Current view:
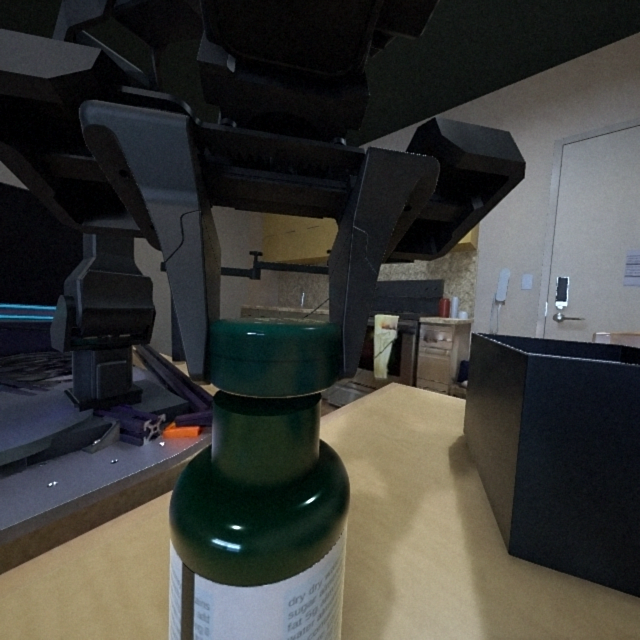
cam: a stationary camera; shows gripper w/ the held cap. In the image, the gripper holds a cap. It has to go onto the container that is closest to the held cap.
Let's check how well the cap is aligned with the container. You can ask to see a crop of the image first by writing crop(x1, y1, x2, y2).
crop(130, 290, 340, 500)
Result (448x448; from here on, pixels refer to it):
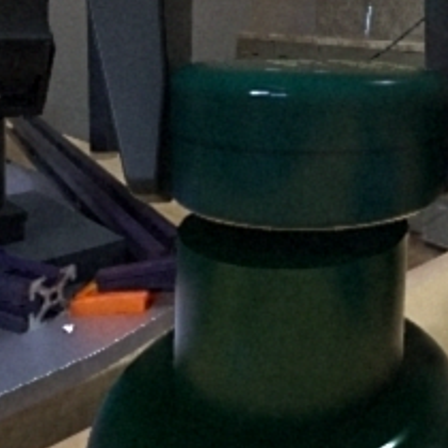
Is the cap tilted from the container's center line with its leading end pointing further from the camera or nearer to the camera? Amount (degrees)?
nearer, 0.7 deg
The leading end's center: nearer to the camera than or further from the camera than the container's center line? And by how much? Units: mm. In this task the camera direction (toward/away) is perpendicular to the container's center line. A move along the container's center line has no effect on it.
further, 6 mm
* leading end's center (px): [312, 185]
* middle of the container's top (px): [297, 220]
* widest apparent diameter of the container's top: 231 px
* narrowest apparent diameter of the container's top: 81 px
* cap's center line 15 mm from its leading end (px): [315, 86]
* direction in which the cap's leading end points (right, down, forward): [-0.04, 1.00, 0.05]
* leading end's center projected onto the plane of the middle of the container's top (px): [312, 206]
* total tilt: 0.9 deg
